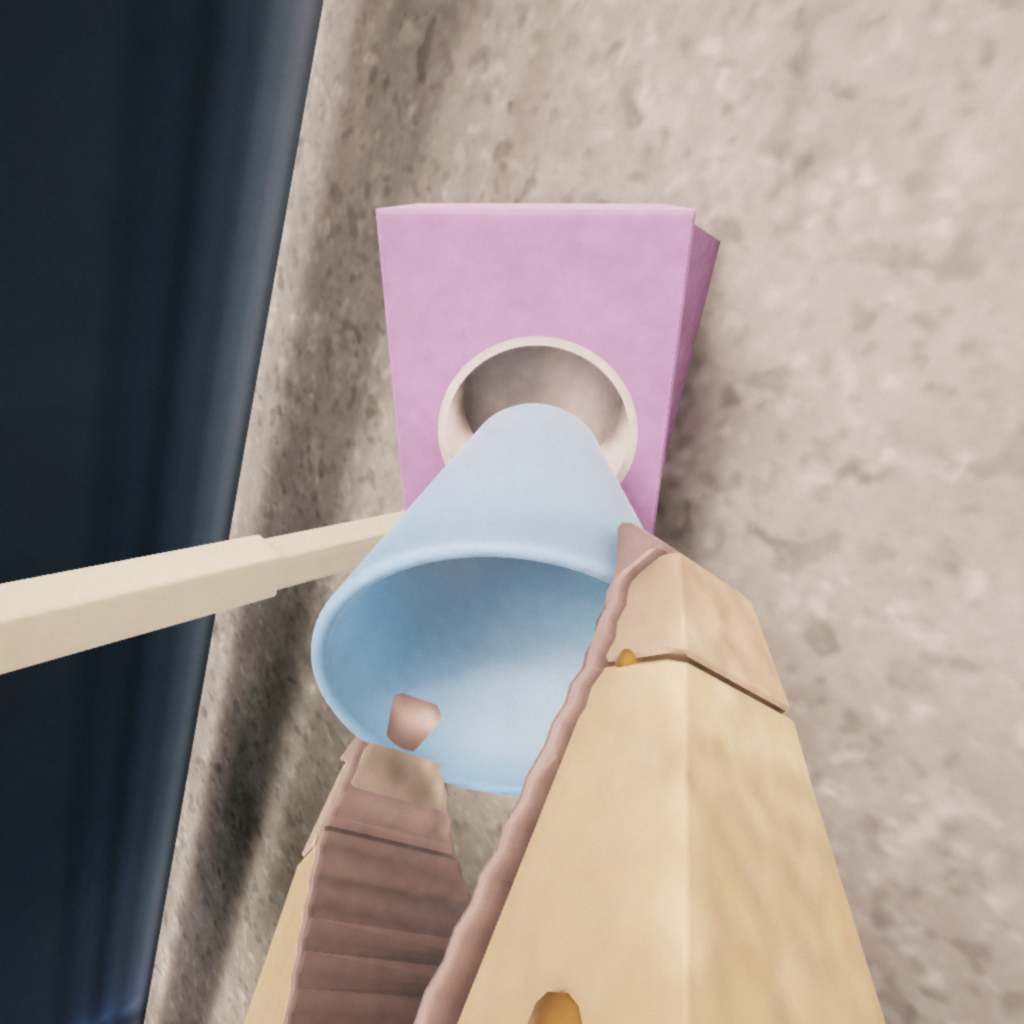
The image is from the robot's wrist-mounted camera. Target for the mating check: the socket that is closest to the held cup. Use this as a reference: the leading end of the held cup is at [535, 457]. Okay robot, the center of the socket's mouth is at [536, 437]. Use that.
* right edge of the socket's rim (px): [627, 447]
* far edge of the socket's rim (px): [527, 517]
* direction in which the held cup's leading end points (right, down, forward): [0.10, -0.61, 0.78]
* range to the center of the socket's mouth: 20.3 cm
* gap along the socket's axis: 5.1 mm
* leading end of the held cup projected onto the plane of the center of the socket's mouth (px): [536, 451]

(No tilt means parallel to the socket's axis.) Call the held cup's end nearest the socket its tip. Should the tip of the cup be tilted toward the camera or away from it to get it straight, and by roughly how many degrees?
Away from the camera, 9°

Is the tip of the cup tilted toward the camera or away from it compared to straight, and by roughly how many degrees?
Toward the camera, 9°

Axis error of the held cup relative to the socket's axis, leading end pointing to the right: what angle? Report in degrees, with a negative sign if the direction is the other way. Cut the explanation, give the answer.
+1

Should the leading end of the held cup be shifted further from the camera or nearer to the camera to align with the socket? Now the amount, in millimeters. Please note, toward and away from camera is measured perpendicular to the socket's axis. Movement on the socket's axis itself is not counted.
5.1 mm nearer
